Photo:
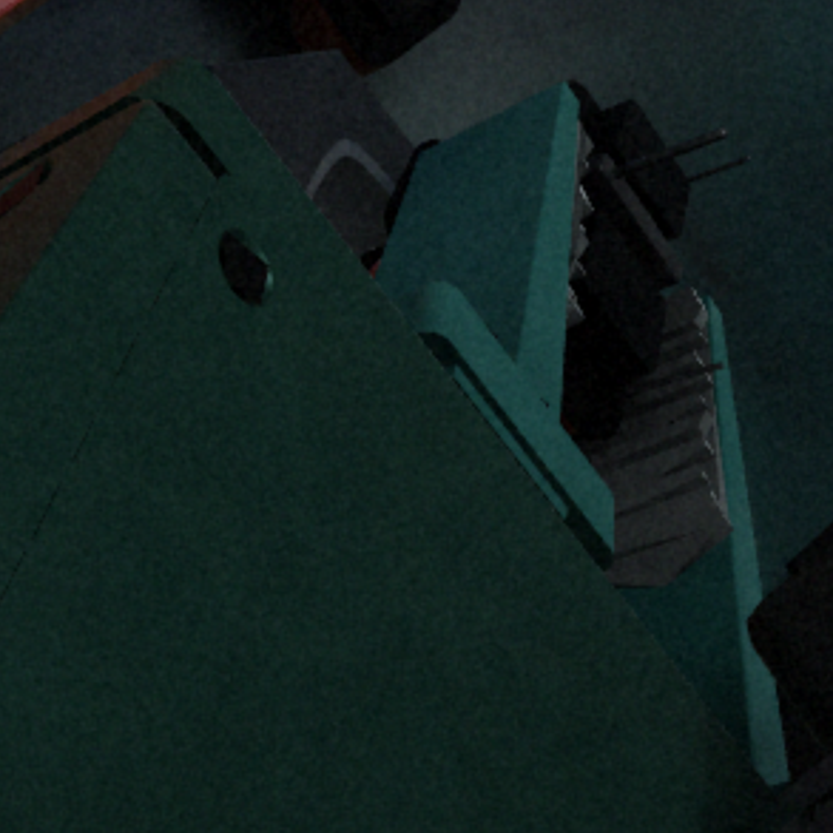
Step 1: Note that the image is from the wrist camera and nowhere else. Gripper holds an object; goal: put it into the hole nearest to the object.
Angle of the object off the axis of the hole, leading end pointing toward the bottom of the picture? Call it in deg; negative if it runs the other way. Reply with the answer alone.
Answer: -1
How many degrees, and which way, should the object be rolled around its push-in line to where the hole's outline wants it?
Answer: 2° counterclockwise.
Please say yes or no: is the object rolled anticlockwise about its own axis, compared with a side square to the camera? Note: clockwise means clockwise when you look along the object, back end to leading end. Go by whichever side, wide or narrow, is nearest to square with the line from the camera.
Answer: Yes
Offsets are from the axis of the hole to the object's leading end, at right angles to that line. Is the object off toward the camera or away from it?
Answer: away
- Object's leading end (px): (428, 300)
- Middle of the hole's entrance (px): (350, 317)
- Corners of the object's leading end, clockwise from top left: (424, 131), (518, 258), (433, 502), (311, 355)
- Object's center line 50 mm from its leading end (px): (718, 197)
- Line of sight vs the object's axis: 56°
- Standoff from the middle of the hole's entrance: 12.7 mm
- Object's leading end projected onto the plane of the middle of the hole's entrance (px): (365, 324)
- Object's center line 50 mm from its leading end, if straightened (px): (719, 192)
